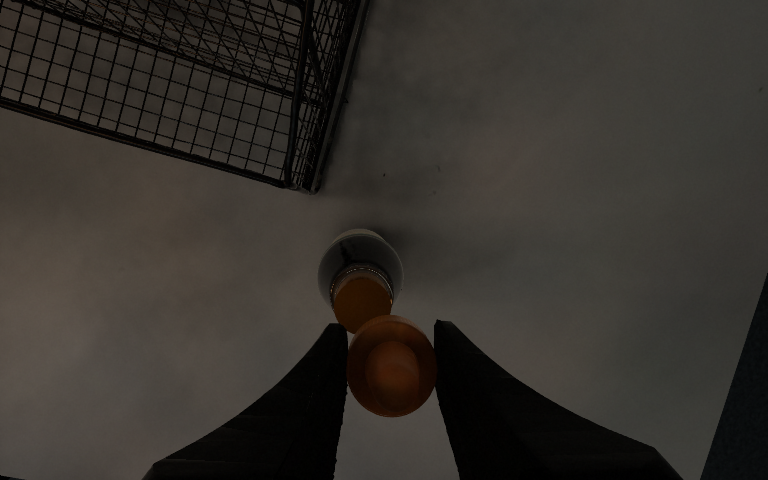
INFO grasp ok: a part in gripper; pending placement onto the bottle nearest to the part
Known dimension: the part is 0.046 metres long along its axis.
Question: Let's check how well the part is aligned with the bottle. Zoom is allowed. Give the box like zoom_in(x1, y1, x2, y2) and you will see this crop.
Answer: zoom_in(180, 150, 510, 480)
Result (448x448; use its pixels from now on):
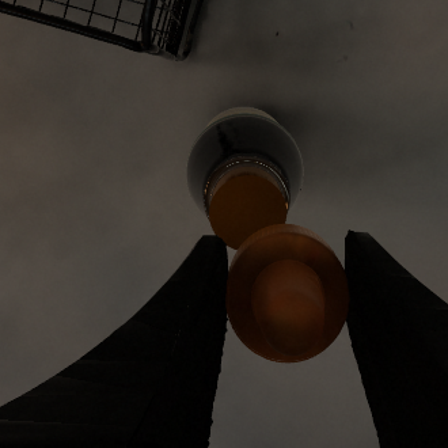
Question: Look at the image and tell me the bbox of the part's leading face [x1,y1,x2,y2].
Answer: [228, 223, 341, 341]
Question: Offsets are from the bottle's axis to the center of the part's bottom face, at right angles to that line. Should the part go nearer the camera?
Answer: Yes
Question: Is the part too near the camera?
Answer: No
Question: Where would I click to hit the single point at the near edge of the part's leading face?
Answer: (275, 224)
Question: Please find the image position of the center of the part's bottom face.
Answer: (284, 281)
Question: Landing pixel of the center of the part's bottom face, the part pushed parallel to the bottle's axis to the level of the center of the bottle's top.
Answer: (277, 251)
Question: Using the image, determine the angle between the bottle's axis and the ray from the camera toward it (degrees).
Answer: 16
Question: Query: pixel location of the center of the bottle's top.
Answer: (248, 213)
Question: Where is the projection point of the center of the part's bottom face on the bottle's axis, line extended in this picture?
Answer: (250, 237)
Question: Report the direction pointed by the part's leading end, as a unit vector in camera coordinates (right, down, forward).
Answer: [-0.02, 0.16, 0.99]
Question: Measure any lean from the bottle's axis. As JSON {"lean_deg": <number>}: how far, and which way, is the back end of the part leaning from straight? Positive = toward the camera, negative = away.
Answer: {"lean_deg": 14}
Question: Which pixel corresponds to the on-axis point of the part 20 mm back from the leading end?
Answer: (287, 297)
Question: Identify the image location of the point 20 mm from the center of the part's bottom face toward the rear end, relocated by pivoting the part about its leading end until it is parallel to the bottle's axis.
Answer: (293, 318)
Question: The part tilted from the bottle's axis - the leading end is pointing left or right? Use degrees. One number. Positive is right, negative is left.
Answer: +1
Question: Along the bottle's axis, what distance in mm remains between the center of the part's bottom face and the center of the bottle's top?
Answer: 23 mm
